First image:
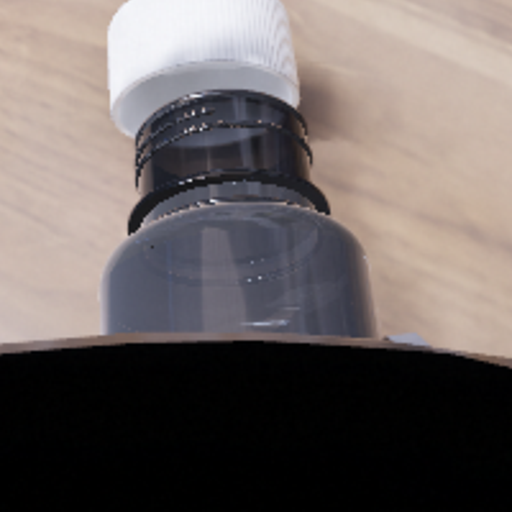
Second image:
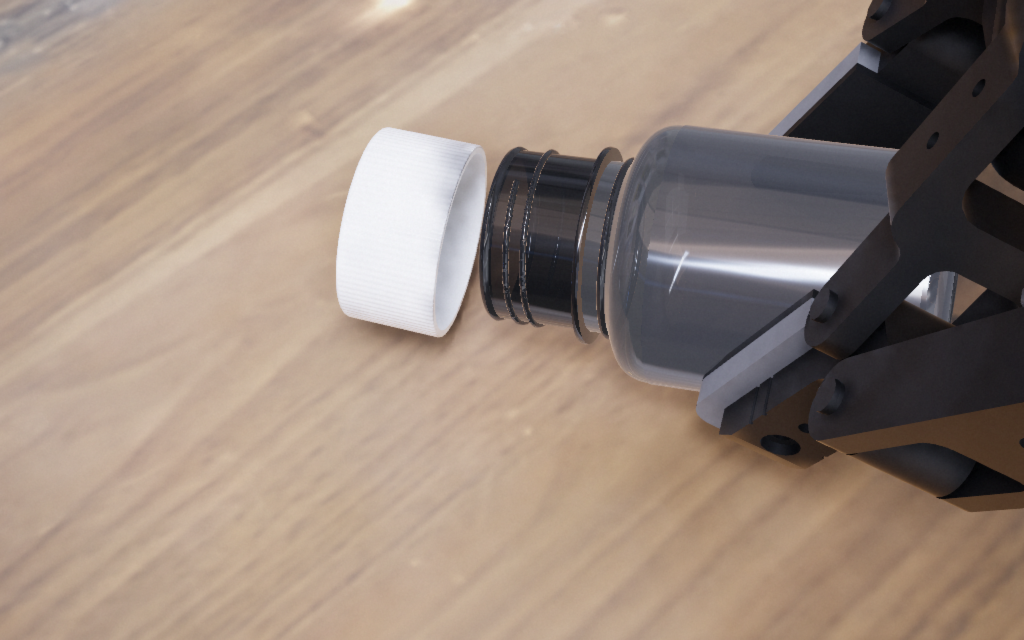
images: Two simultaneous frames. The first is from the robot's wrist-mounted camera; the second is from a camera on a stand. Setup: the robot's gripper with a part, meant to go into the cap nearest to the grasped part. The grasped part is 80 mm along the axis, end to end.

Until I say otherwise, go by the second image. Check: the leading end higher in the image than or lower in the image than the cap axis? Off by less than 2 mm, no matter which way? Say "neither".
Higher
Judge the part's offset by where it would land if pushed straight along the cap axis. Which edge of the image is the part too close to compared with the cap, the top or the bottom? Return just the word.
top
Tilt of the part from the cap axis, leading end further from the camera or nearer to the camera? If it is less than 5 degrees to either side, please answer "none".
Further
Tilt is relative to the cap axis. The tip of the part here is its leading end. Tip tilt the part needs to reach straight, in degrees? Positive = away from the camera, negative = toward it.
-7°
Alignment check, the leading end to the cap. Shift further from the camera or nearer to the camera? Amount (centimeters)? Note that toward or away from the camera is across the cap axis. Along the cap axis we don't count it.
0.02 cm further
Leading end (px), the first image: [221, 138]
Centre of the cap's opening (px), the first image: [205, 108]
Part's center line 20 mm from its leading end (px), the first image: [230, 233]
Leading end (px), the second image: [504, 233]
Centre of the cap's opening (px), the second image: [460, 241]
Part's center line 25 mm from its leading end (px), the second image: [636, 250]
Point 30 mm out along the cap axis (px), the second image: [617, 275]
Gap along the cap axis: 0.78 cm
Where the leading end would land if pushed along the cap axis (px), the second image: [464, 224]
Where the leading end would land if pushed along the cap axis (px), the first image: [217, 101]
